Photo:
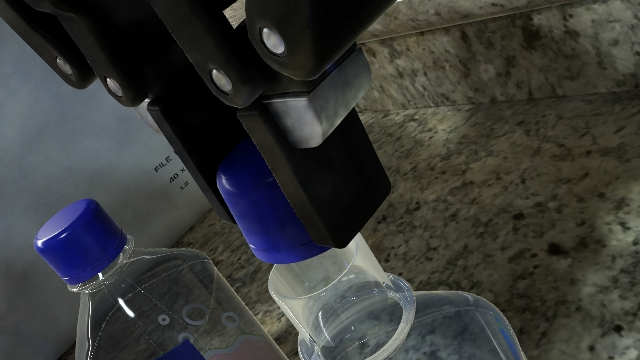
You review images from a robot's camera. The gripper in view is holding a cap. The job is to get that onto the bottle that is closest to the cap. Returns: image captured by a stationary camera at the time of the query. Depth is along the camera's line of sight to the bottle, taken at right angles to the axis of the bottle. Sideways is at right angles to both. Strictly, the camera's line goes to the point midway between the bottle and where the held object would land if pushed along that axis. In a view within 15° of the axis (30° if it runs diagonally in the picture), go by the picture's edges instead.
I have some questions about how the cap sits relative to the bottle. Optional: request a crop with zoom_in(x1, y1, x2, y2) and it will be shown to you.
zoom_in(210, 160, 400, 350)
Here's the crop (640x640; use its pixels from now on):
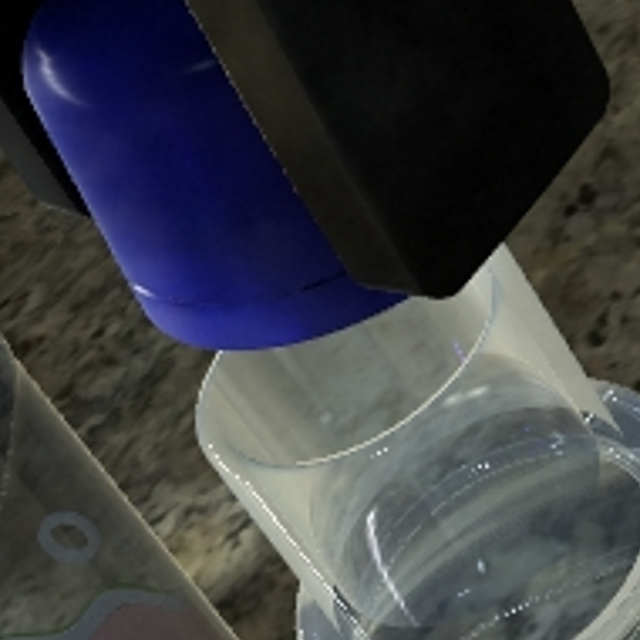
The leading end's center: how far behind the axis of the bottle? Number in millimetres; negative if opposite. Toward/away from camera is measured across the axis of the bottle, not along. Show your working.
Leading end at (334, 209), bottle at (352, 344)
Gap along the axis ≈ 5.1 mm
Pushed straight on, it lands at (367, 259)
Its miss has a component of 61.3 px away from the viewer
Scale that way ≈ 7.5 px/mm
Offset = 61.3 / 7.5 = 8.2 mm
=> 8.2
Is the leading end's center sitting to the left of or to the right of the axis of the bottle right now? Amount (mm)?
Right, 4.2 mm
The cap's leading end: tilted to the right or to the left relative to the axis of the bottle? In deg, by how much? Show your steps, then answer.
Leading end at (334, 209)
10 mm back along its center line: (278, 97)
If it were straight, that would be at (264, 105)
The difference has a component of 15.4 px to the right
At about 14.39 px/mm, that's 15.4 / 14.39 = 1.1 mm
Its upper end leans asin(1.1 / 10) = 6° that way, so its leading end points to the left
=> Left, 6°
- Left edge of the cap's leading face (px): (145, 313)
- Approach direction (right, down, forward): [0.47, 0.76, 0.45]
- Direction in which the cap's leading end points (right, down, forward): [0.38, 0.81, 0.45]
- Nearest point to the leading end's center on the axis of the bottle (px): (317, 292)
